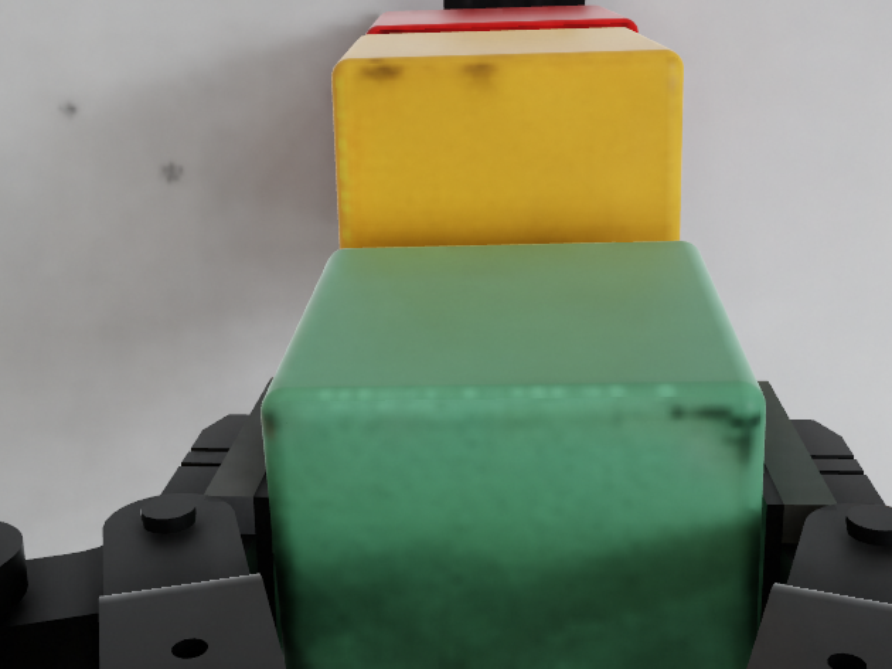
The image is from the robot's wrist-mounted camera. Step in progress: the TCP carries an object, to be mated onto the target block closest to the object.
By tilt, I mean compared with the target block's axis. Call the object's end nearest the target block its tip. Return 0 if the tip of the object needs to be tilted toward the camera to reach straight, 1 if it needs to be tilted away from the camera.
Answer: 1

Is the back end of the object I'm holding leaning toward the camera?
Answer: No.

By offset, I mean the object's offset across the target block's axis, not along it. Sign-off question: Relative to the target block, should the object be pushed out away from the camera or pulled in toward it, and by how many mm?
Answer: In toward the camera, 22.1 mm

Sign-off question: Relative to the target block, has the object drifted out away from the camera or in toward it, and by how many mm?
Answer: Out away from the camera, 22.1 mm

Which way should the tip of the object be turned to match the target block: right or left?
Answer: Left

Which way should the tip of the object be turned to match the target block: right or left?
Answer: Left

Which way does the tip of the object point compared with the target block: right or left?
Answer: Right
